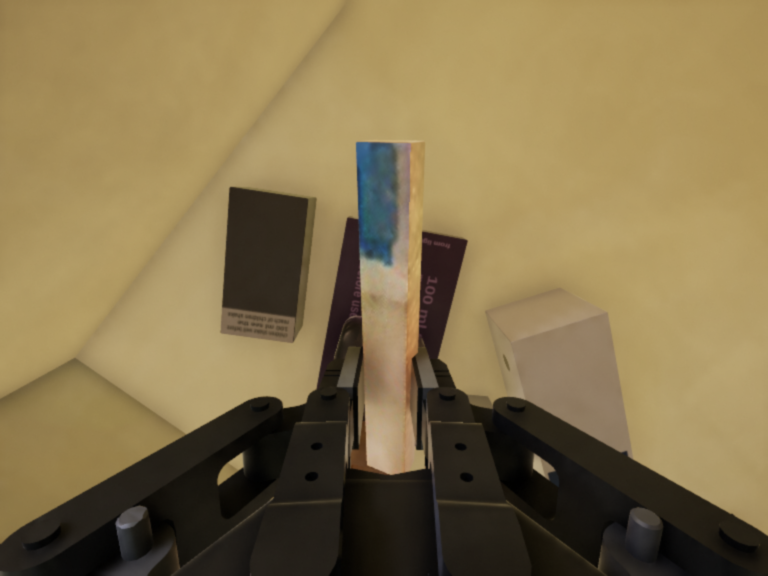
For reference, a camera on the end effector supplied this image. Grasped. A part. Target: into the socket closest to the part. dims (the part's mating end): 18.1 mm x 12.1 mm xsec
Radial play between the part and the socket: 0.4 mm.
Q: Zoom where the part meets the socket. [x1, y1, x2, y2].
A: [280, 270, 500, 490]
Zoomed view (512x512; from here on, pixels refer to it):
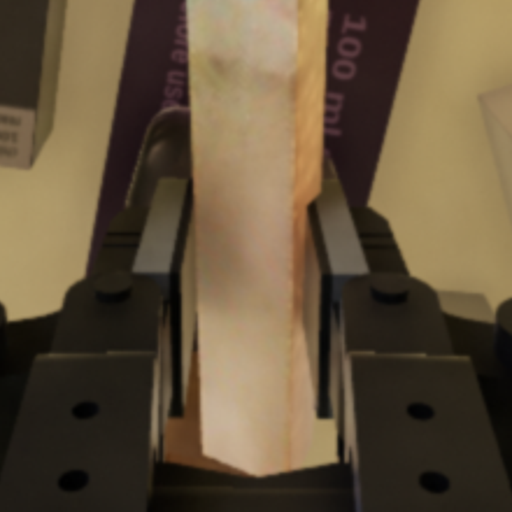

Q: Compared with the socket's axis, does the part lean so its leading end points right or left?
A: Right

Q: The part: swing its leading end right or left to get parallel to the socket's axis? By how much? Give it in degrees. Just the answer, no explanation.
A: 13 deg left

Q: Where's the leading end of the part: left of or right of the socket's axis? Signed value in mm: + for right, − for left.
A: 5.6

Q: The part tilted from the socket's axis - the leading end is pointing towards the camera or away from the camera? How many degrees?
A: 13 deg away

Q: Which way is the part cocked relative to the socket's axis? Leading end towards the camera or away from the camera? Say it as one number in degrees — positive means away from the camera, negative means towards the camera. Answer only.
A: 13

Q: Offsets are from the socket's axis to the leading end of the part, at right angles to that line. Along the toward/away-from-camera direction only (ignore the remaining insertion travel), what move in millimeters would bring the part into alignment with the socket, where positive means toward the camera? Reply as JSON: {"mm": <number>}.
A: {"mm": 7.8}

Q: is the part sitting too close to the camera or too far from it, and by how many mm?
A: too far from the camera, 7.8 mm

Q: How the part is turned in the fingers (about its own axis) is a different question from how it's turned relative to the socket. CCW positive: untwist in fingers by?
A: +26°

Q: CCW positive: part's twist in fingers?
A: -26°

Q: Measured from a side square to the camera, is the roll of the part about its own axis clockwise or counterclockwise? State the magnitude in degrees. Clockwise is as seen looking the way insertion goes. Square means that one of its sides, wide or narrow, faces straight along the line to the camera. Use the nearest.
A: 25 deg clockwise

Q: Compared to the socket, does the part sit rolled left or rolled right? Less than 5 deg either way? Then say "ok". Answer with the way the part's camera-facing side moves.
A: Left

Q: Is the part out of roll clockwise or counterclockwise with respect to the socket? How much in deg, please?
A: 26 deg clockwise
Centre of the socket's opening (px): (213, 487)
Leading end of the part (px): (257, 448)
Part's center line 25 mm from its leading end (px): (258, 346)
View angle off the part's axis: 42 deg
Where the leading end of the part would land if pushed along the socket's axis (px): (250, 470)
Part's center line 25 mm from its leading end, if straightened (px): (294, 336)
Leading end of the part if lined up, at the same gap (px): (220, 464)
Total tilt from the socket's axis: 18 deg
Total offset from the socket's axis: 9.6 mm
